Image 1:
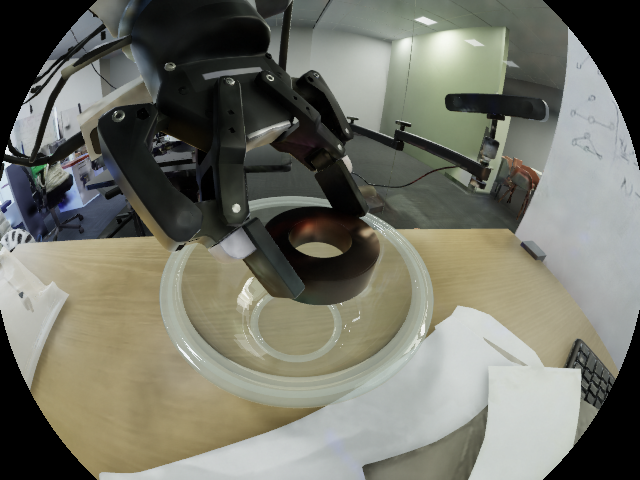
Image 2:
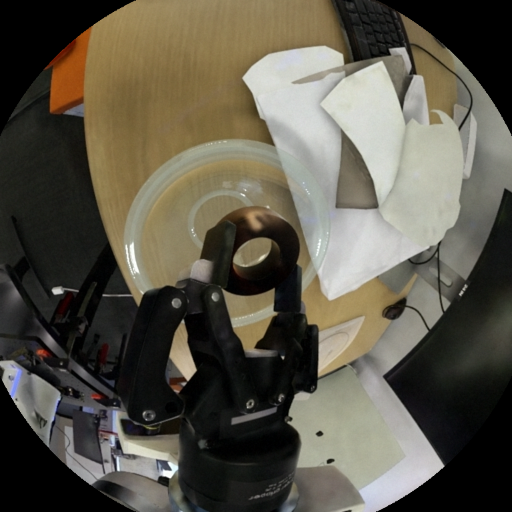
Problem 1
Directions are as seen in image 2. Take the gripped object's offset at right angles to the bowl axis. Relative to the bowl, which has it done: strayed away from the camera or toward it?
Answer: toward

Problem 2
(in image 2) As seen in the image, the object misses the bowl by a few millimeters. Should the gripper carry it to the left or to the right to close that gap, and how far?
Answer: To the left, 13.2 mm

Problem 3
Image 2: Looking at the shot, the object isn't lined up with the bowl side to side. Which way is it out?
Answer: Right

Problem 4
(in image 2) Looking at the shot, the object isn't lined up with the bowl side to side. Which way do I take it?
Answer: Left
